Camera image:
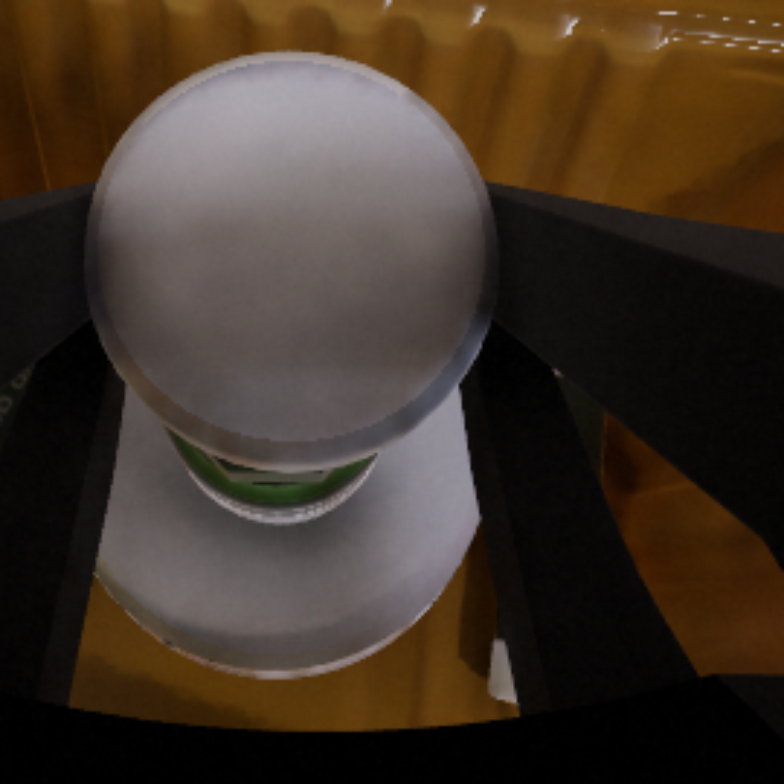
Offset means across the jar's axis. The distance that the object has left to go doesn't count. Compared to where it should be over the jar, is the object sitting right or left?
right
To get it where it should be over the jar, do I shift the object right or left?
left
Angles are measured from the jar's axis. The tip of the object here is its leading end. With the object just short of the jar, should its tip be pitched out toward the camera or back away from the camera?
Out toward the camera
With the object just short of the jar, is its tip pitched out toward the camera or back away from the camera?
Back away from the camera
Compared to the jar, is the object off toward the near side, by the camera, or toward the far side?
Toward the near side, 2.4 mm.
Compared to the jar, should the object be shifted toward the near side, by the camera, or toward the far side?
Toward the far side, 2.4 mm.
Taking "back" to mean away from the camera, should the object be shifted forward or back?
back
